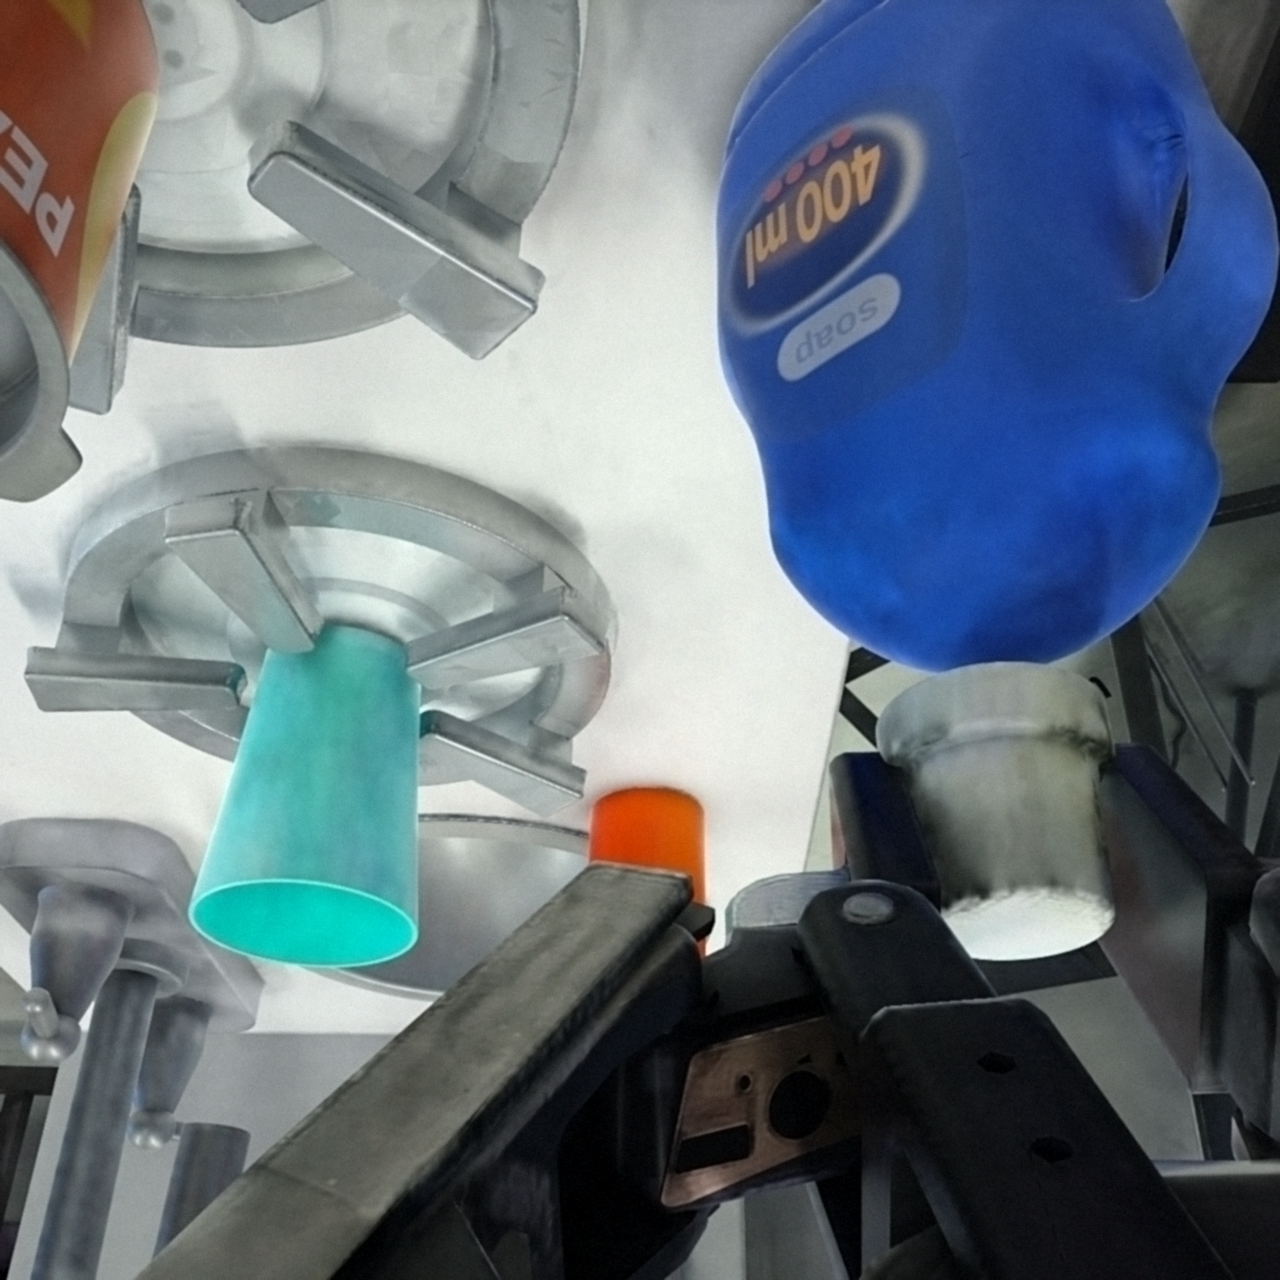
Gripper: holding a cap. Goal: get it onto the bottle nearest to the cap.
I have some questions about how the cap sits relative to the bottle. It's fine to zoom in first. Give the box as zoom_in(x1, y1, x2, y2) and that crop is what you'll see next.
zoom_in(710, 470, 1190, 950)
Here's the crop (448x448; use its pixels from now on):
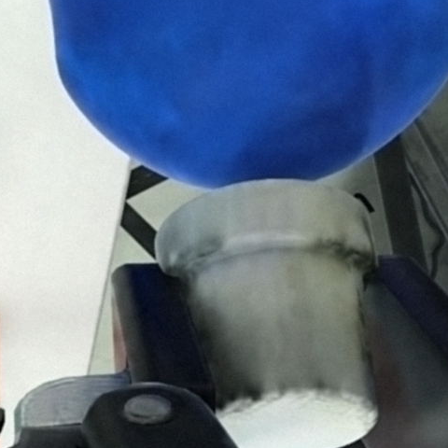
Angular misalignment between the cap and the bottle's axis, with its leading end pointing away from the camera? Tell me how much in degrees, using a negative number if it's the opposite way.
-0.7
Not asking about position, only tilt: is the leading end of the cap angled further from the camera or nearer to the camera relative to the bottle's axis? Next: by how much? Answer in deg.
0.7° nearer
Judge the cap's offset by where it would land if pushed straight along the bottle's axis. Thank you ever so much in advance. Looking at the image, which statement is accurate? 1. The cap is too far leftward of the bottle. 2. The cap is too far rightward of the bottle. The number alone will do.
1
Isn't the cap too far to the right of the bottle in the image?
No
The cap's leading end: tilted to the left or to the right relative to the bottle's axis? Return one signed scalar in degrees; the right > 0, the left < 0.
-0.3
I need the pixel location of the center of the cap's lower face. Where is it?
(260, 233)
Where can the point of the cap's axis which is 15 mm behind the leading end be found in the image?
(277, 346)
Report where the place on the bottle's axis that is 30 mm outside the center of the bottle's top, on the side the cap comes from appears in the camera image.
(329, 383)
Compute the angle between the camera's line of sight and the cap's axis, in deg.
60.9
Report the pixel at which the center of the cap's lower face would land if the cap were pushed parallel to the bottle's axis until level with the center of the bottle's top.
(251, 165)
